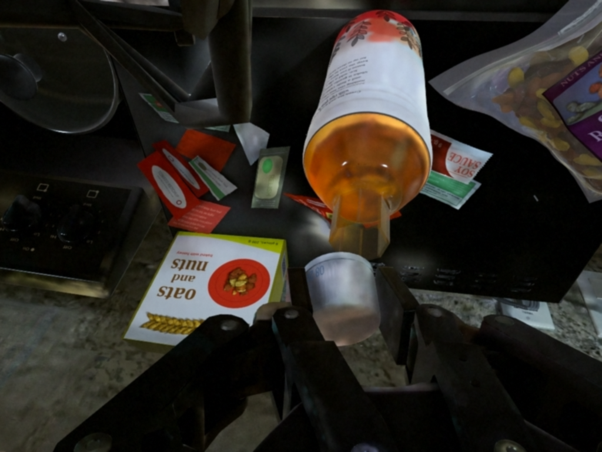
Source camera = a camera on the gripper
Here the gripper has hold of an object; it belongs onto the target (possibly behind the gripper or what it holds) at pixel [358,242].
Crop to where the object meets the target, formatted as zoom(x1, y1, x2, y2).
zoom(270, 190, 440, 360)
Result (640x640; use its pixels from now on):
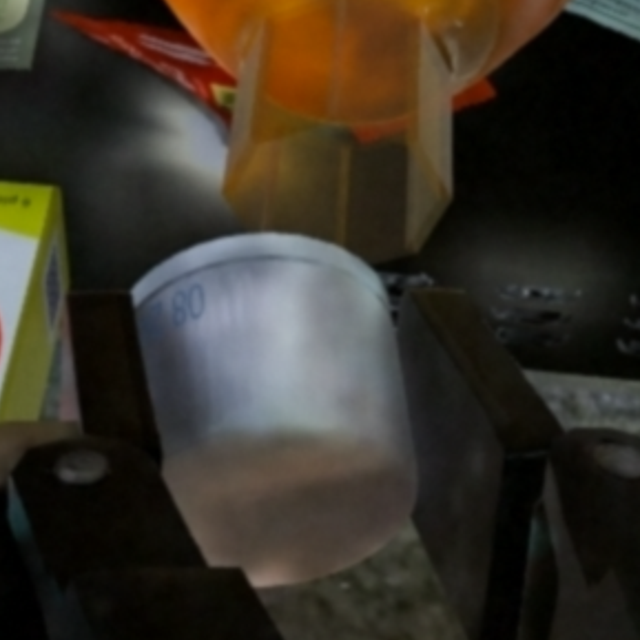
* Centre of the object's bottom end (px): (253,327)
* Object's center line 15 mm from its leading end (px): (265,437)
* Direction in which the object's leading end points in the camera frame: [-0.03, -0.68, 0.74]
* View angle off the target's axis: 46.1°
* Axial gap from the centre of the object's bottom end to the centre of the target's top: 12.0 mm
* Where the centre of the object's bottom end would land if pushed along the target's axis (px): (260,247)
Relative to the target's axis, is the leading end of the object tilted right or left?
Left
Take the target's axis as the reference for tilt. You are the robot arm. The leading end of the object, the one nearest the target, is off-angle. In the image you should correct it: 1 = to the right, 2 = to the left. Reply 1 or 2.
1
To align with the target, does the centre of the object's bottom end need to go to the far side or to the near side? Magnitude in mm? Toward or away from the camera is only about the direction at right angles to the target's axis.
9.4 mm to the near side
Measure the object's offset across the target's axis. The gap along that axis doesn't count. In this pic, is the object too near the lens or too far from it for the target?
Too far
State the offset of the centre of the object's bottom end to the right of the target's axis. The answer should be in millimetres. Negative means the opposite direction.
-8.0
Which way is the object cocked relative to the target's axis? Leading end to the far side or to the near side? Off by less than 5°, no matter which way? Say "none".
none
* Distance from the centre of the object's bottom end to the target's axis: 12.3 mm
